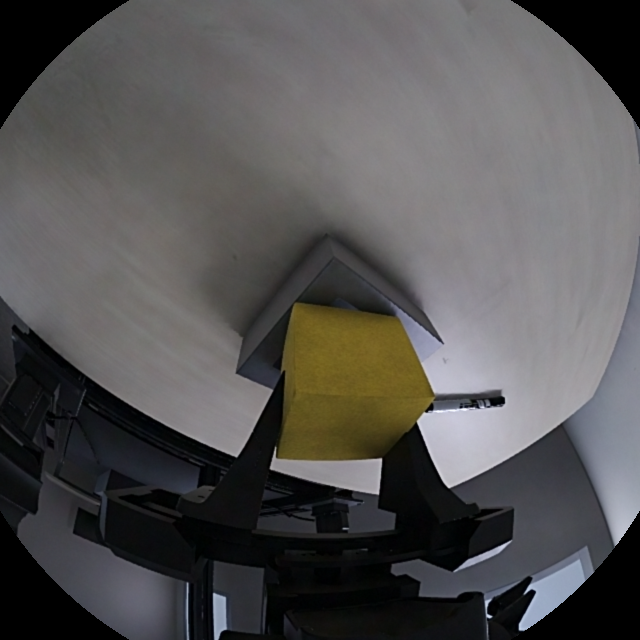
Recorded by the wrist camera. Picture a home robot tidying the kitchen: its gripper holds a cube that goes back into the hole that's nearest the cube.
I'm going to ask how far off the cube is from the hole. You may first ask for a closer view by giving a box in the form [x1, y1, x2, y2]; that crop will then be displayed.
[190, 220, 470, 500]
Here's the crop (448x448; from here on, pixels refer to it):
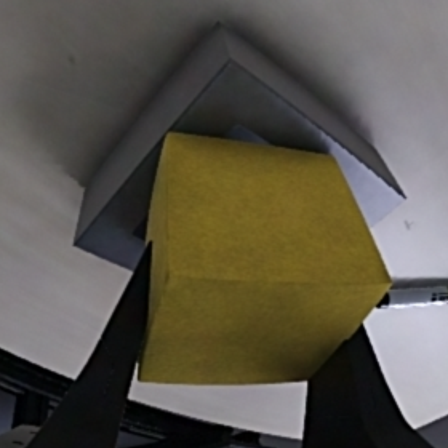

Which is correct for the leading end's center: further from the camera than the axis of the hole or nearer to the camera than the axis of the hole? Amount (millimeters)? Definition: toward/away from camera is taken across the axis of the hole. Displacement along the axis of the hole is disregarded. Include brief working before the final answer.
Leading end at [233, 207], hole at [244, 220]
Gap along the axis ≈ 0.7 mm
Pushed straight in, it lands at [232, 206]
Its miss has a component of 16.0 px nearer to the camera
Scale that way ≈ 1.8 px/mm
Offset = 16.0 / 1.8 = 8.9 mm
Answer: 8.9 mm nearer

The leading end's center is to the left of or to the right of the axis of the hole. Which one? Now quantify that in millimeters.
3.6 mm left

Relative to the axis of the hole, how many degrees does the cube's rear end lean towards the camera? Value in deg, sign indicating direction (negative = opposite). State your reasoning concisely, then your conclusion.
If it were straight, the cube would be seen about 44° from end-on
It's seen about 44° from end-on
Its rear end leans 44 - 44 = 0°
Answer: 0

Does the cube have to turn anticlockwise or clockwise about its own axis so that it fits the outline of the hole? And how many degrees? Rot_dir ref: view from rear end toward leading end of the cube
26 degrees clockwise

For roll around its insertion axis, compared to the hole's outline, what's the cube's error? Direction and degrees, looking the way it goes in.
Counterclockwise 26°

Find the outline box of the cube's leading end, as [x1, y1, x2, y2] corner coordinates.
[142, 128, 336, 262]

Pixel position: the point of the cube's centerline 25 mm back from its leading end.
[241, 258]

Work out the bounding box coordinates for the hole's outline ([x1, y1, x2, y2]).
[128, 119, 356, 286]

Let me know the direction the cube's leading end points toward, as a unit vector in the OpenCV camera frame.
[-0.06, -0.60, 0.80]

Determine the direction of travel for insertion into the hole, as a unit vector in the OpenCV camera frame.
[-0.08, -0.60, 0.79]

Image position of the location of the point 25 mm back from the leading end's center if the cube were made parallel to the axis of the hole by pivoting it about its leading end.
[242, 258]

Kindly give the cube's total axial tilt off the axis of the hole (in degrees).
1
